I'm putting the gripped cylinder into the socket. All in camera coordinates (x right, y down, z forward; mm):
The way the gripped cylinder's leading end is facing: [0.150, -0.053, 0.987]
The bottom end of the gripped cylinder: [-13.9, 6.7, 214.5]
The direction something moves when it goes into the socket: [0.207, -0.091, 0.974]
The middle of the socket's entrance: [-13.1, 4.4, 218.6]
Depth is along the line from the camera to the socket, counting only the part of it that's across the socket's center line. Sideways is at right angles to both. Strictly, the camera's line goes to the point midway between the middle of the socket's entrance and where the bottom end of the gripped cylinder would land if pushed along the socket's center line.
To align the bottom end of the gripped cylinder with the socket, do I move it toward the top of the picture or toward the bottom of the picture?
Up
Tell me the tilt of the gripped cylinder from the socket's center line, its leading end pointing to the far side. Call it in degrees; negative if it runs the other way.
4
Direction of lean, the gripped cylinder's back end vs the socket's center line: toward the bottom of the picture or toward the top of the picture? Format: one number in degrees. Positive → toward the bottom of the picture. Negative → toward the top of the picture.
-1
